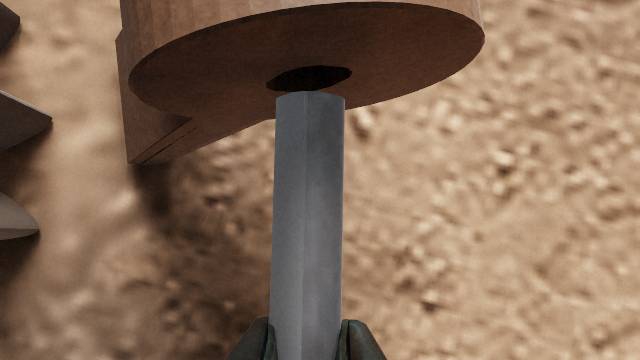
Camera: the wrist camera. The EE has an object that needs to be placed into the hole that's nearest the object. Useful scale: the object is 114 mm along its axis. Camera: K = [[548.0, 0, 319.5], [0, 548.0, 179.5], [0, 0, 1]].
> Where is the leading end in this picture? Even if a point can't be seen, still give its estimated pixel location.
(310, 100)
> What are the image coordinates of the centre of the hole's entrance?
(308, 79)
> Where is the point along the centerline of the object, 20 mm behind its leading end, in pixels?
(307, 211)
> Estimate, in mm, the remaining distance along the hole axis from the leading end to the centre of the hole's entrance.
5 mm
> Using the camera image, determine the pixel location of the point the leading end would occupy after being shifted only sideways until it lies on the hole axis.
(312, 104)
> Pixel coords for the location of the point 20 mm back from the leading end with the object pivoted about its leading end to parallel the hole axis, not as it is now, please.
(325, 210)
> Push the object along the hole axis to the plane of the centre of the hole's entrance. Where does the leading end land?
(306, 74)
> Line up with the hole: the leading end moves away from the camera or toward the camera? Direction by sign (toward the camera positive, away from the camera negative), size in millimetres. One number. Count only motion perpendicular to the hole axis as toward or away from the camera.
-3
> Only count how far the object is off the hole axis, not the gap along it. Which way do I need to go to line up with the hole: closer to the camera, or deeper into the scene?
Deeper into the scene.
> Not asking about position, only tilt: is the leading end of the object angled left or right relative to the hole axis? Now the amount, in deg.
right, 9°
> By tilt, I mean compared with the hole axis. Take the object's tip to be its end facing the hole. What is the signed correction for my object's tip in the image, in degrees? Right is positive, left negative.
-9°
